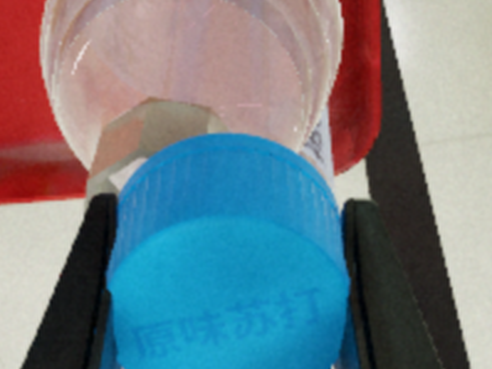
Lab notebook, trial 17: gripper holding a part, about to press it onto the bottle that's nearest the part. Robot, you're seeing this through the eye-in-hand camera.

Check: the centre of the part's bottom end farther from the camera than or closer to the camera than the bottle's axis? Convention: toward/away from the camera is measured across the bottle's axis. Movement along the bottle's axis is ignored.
closer

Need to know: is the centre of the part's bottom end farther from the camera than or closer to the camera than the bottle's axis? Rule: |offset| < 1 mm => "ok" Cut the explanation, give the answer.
closer
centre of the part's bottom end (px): (226, 237)

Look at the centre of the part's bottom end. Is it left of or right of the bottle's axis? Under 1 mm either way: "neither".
right

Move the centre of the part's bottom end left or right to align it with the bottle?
left
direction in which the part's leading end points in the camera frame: [-0.02, -0.57, 0.82]

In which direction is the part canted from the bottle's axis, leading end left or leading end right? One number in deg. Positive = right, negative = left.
-3

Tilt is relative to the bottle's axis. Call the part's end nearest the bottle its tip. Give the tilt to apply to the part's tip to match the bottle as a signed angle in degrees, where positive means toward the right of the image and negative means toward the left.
+3°
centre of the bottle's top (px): (161, 220)
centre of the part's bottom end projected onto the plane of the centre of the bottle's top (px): (230, 178)
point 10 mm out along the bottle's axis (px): (155, 259)
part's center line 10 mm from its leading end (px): (227, 279)
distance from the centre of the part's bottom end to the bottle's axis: 13.2 mm
